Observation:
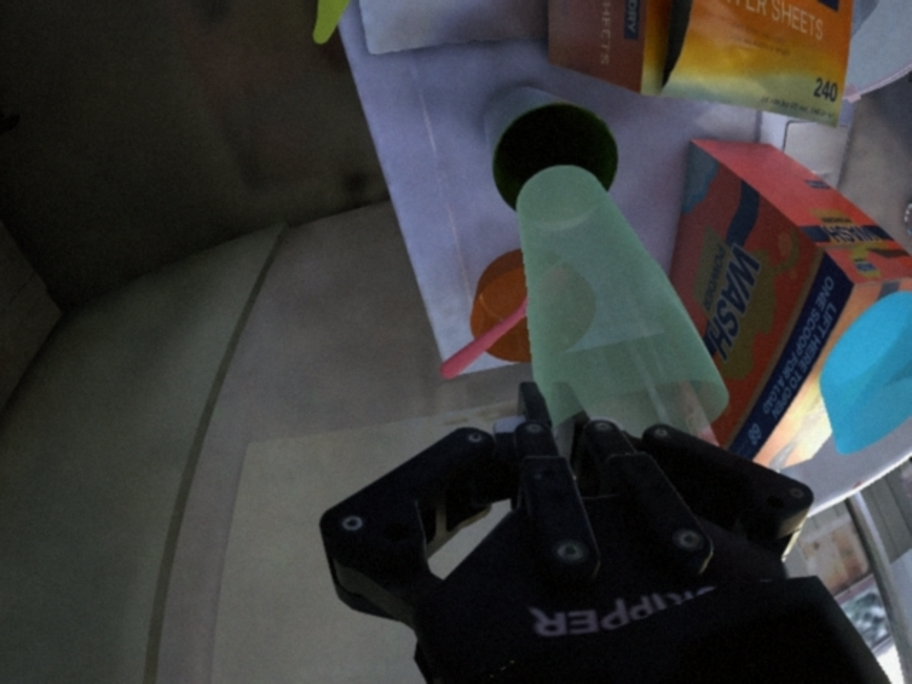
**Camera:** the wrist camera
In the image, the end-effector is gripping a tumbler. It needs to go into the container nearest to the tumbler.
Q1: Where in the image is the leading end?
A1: (559, 201)
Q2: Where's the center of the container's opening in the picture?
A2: (557, 165)
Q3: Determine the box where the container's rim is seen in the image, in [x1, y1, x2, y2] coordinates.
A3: [495, 104, 616, 220]
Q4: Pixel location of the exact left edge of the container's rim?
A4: (494, 164)
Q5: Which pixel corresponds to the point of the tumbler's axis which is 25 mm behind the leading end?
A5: (570, 227)
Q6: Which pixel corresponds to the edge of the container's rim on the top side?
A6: (564, 104)
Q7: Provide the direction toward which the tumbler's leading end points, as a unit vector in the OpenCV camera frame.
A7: [-0.06, -0.81, 0.58]
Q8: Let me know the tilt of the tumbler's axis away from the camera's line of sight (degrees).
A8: 39
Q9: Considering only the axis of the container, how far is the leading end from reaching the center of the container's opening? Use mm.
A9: 8.1 mm
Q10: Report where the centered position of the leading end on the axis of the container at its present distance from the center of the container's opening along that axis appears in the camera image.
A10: (561, 170)
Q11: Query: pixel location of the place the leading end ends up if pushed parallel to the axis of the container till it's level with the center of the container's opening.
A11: (555, 195)
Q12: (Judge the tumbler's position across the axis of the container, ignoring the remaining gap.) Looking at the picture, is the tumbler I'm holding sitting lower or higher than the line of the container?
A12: lower
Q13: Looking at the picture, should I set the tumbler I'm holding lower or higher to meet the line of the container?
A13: higher
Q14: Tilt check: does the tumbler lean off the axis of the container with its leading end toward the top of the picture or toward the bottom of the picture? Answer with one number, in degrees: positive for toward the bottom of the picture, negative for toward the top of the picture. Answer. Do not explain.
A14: -10
